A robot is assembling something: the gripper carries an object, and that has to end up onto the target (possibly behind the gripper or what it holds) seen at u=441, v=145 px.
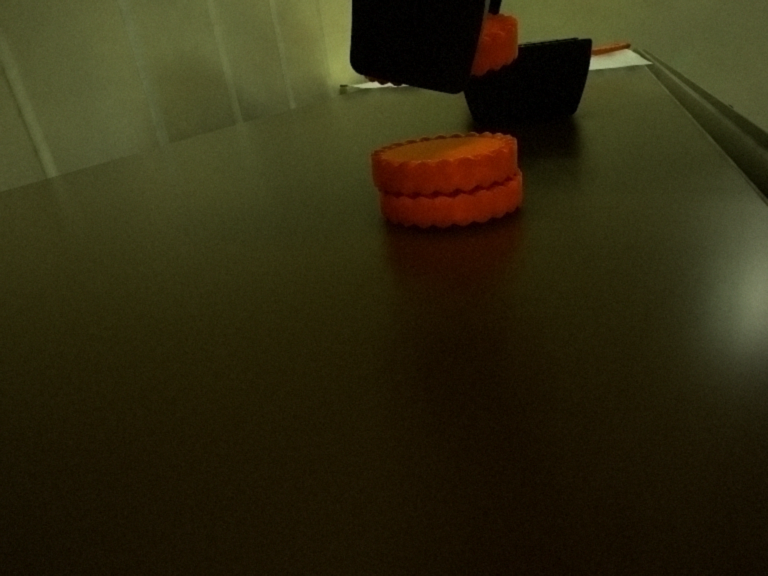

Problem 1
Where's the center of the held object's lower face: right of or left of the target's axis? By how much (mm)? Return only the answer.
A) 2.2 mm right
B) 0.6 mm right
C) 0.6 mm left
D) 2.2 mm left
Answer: B

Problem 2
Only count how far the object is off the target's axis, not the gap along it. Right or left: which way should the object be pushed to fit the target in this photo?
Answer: It should be pushed to the left.

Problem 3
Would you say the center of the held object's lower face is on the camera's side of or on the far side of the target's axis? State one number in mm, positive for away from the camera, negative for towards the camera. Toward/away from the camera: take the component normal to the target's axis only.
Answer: 1.8

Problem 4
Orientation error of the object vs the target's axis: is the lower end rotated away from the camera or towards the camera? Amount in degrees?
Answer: away, 10.2°

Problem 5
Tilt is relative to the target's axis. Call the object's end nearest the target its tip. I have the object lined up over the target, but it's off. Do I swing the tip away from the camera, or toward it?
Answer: Toward the camera.
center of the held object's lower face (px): (439, 64)
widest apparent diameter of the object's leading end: 155 px
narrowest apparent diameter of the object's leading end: 36 px
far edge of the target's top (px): (441, 134)
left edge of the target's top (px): (369, 153)
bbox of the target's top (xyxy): [369, 131, 517, 162]
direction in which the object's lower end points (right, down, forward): [0.14, 0.81, 0.56]
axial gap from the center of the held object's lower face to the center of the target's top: 16.4 mm
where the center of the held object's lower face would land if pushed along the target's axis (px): (444, 143)
